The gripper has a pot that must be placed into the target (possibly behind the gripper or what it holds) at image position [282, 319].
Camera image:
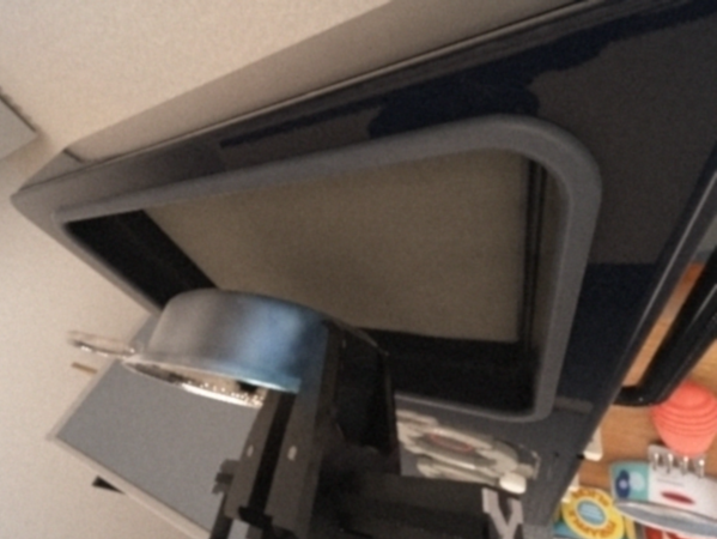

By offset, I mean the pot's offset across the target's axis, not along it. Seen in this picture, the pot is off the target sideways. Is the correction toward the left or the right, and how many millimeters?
Toward the left, 1.4 mm
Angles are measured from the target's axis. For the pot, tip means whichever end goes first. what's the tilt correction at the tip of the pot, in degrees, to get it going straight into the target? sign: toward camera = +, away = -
-5°
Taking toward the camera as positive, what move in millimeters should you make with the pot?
-8.2 mm
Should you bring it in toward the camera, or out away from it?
Out away from it
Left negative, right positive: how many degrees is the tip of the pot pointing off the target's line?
-11°
